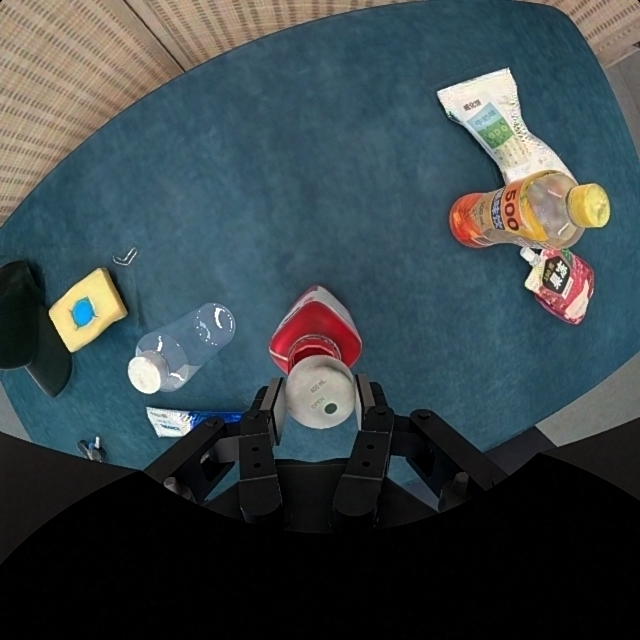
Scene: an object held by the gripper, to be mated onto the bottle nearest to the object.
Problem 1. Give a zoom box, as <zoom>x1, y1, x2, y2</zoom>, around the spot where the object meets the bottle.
<zoom>270, 310, 400, 440</zoom>
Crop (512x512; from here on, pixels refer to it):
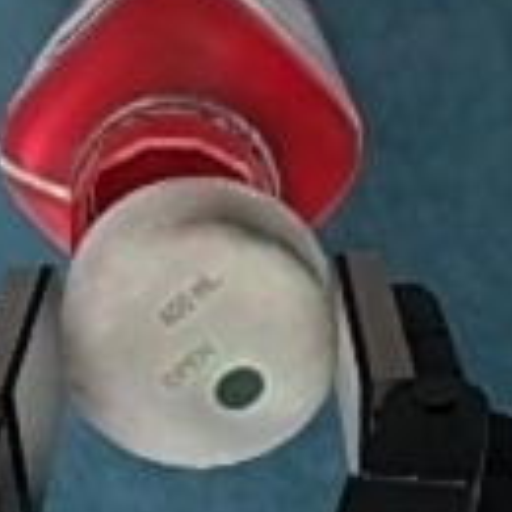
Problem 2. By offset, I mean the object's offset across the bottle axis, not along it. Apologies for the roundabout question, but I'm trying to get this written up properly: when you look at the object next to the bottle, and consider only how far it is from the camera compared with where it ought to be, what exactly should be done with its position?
Move it closer to the camera
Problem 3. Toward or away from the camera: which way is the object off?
Away from the camera
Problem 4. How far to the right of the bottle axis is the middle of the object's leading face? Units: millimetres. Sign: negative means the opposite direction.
5.0
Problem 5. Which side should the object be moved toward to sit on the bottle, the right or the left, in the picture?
left
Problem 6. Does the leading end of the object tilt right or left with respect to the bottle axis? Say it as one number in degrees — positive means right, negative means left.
1
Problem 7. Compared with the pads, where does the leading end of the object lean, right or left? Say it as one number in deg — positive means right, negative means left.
0
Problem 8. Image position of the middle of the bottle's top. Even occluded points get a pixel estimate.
x=171, y=235
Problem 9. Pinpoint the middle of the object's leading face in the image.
x=200, y=299
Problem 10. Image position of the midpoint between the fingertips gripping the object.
x=197, y=335
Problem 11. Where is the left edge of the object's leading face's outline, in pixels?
x=68, y=292
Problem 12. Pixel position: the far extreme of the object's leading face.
x=195, y=412
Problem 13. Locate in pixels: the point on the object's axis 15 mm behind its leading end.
x=197, y=344
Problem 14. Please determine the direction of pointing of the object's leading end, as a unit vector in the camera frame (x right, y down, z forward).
[0.03, -0.23, 0.97]
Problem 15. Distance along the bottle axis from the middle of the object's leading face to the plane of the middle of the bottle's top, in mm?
17.8 mm
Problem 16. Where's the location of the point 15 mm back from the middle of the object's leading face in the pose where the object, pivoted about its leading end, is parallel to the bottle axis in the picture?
x=199, y=344
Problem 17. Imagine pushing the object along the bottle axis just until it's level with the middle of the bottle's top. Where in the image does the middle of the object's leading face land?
x=200, y=253
